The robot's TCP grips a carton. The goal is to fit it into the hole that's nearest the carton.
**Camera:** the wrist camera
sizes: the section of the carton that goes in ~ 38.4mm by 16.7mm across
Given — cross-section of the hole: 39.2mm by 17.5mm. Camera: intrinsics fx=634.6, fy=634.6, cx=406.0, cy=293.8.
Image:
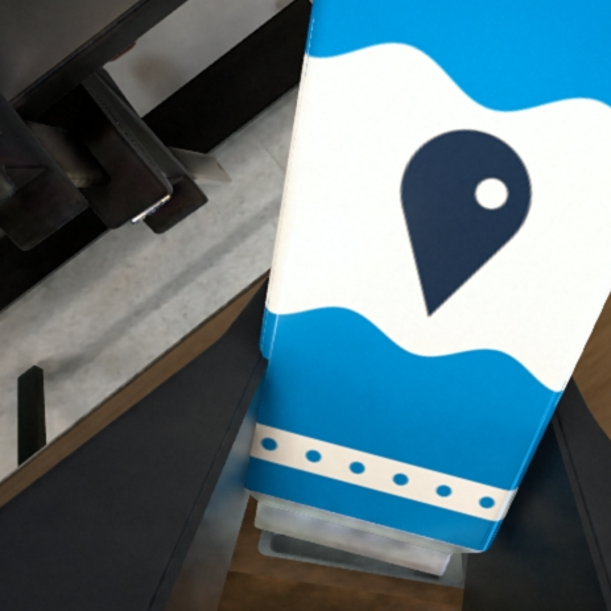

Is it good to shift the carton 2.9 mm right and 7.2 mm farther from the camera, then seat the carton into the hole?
No. Twist the carton 7° counterclockwise, as seen from its tail end. Then make that move, and guide it straight in.
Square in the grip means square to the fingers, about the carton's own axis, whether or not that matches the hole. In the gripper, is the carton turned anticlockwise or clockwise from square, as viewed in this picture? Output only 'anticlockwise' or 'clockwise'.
clockwise
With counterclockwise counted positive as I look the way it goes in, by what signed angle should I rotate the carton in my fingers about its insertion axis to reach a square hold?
6°
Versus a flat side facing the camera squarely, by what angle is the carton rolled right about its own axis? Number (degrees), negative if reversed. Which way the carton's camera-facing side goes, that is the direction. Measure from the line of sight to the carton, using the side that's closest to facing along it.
+4
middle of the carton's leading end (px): [349, 549]
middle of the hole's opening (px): [370, 531]
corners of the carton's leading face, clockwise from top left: [258, 519], [441, 565], [441, 579], [253, 531]
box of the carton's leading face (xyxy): [253, 519, 441, 579]
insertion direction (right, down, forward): [-0.26, 0.84, 0.47]
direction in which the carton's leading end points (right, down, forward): [-0.24, 0.85, 0.47]
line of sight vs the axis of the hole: 41°
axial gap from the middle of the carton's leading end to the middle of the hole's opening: 1.6 mm
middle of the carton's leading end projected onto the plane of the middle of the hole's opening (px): [347, 554]
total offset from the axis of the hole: 7.8 mm
